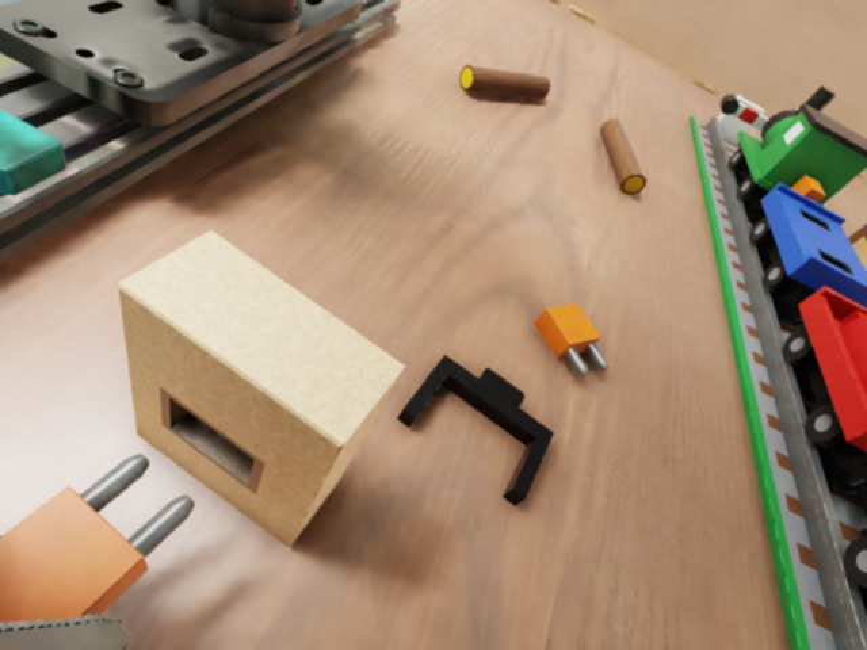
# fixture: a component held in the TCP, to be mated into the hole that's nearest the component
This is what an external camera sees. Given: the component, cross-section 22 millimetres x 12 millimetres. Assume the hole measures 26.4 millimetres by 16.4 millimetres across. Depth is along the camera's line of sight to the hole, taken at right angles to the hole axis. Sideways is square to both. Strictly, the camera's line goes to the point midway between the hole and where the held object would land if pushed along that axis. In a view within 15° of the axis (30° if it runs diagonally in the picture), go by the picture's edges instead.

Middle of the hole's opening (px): (210, 442)
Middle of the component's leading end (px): (167, 478)
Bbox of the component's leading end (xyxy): [138, 451, 197, 505]
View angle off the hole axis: 70 degrees
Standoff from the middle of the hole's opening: 14.1 mm
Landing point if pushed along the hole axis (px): (213, 435)

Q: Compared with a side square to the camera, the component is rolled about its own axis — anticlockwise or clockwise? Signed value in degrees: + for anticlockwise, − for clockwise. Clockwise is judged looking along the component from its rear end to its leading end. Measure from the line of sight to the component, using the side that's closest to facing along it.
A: +17

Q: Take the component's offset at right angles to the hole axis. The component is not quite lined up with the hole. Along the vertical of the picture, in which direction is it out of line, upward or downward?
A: Upward

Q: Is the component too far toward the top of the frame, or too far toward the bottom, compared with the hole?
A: Too far toward the top

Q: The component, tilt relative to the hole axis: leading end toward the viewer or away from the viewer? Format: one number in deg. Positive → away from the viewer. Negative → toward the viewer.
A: -5

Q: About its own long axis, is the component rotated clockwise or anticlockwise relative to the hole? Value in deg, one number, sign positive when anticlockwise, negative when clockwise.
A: -1

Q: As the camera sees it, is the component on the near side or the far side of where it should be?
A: the near side

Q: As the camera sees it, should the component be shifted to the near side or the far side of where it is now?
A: the far side
